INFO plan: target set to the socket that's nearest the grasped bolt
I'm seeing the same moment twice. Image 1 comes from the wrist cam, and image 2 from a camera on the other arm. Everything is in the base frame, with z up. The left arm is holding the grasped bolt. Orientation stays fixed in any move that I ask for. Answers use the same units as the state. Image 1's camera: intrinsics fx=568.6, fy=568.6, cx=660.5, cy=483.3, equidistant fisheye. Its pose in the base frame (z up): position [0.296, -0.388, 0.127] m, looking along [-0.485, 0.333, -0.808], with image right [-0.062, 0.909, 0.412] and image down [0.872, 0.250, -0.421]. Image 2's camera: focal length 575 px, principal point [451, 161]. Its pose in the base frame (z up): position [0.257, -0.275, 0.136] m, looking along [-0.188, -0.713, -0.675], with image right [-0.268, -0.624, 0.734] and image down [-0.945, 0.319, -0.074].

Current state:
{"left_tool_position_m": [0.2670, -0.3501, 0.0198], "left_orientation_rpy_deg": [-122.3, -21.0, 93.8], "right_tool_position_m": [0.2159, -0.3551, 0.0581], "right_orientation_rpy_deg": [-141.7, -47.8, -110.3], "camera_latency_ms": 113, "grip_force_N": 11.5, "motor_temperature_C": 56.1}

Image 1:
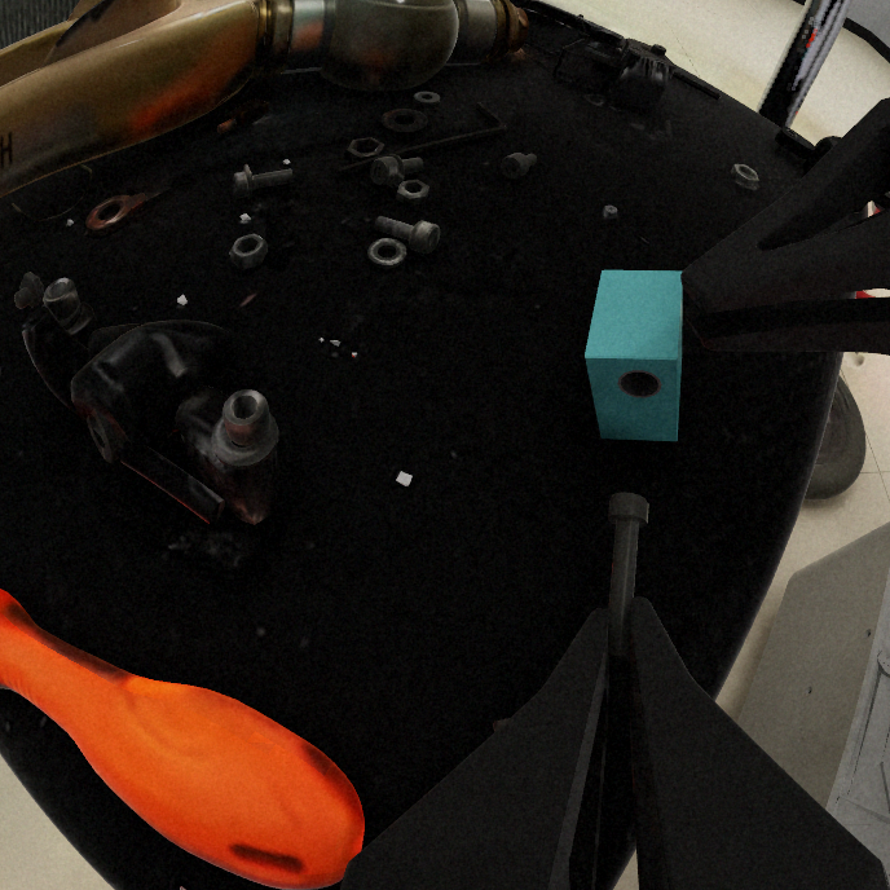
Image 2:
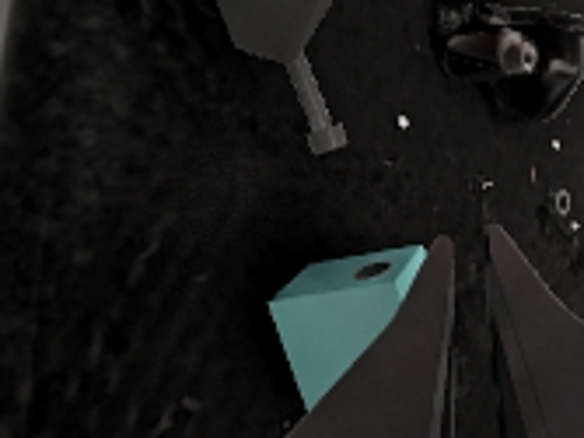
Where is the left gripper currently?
[0.2670, -0.3501, 0.0198]
